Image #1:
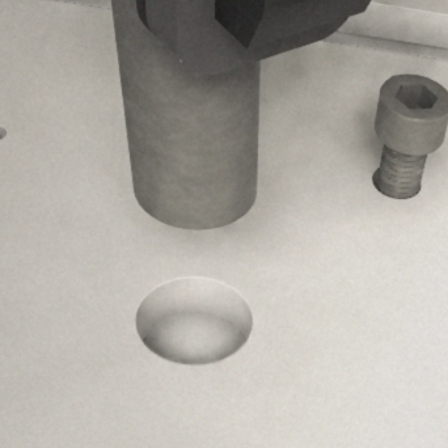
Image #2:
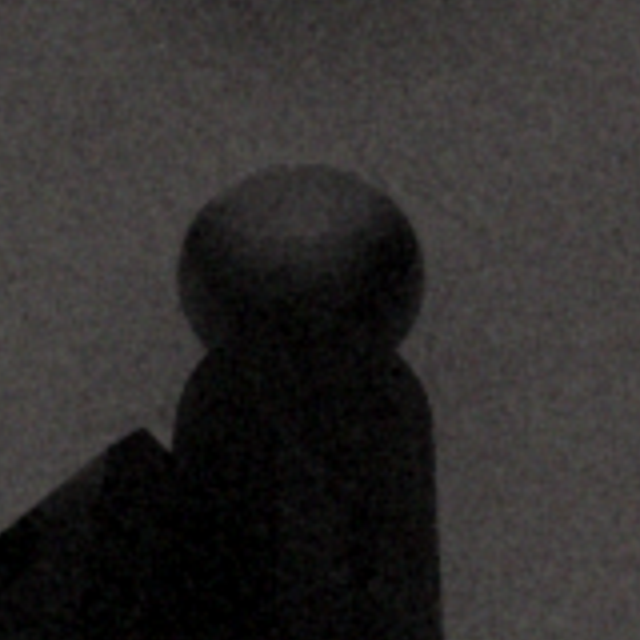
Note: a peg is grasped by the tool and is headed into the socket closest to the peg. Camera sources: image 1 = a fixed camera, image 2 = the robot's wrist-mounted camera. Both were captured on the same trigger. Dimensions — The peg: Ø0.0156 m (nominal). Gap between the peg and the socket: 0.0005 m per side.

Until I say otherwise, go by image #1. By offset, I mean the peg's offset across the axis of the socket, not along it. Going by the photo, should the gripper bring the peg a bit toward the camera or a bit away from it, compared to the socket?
A bit toward the camera, 2 mm.

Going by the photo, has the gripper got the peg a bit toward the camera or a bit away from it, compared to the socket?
A bit away from the camera, 2 mm.

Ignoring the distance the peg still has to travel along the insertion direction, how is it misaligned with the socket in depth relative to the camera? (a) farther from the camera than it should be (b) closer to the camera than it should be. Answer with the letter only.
a
